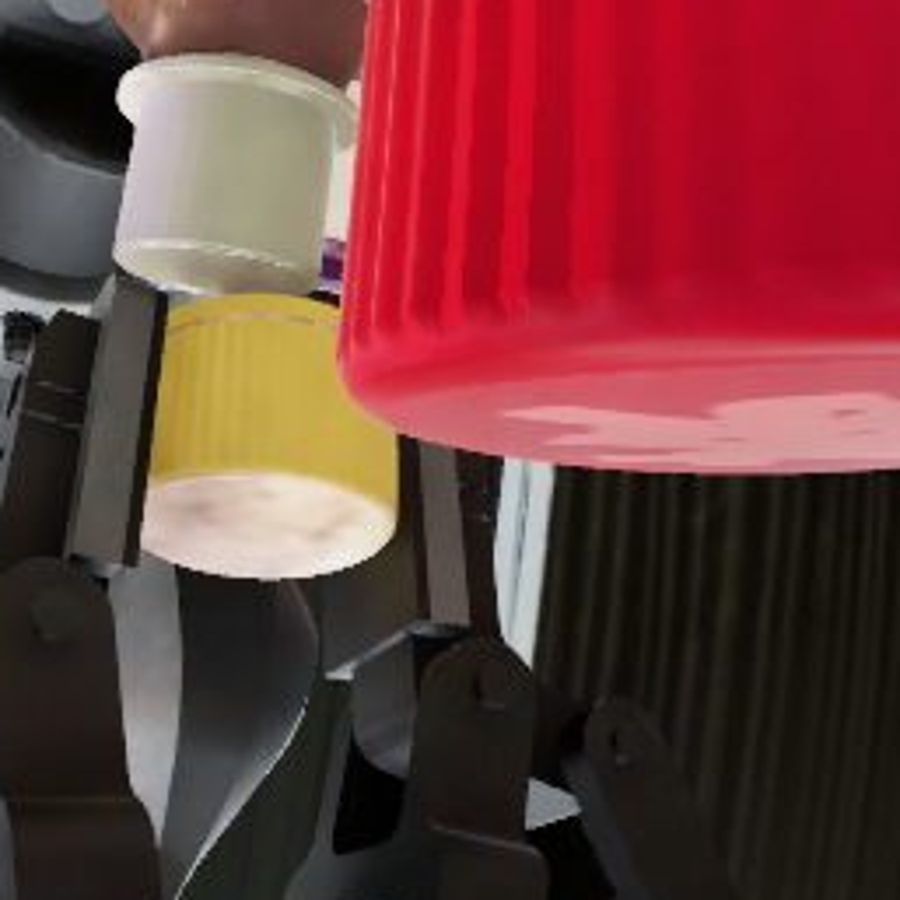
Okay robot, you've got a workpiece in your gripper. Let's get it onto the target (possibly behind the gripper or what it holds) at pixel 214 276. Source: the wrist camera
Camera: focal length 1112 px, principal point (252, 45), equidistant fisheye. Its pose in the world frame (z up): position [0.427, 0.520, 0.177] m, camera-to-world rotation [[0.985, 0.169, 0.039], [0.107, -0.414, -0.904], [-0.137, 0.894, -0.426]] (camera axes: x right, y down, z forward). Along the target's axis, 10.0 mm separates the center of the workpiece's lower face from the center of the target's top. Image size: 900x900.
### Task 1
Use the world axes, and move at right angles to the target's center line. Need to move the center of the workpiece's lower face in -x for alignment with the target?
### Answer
yes
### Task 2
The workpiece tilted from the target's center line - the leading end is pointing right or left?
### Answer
left
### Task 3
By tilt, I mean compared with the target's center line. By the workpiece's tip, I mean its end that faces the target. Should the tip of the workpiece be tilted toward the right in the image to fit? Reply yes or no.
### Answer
yes
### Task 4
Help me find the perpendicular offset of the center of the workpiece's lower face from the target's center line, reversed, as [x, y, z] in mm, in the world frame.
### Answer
[-7.8, 1.7, 0.0]
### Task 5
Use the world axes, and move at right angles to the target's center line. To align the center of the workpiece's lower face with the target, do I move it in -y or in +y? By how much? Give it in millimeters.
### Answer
+y, 1.7 mm
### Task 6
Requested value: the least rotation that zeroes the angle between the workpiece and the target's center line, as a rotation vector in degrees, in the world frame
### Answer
[23, -2, 0]
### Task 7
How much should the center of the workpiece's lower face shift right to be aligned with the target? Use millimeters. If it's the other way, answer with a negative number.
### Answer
-7.7
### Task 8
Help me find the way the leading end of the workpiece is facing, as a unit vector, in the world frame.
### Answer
[-0.03, -0.39, -0.92]
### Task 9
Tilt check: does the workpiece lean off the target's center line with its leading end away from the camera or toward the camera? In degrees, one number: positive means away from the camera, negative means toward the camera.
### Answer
23.1
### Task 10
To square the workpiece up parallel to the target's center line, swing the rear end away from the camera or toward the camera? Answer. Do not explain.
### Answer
away
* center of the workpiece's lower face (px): (264, 367)
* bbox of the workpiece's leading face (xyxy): [133, 292, 395, 429]
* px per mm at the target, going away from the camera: 1.9
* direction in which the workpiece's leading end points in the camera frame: [0.05, -0.66, 0.75]
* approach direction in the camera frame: [0.14, -0.89, 0.43]
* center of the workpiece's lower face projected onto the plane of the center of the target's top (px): (275, 289)
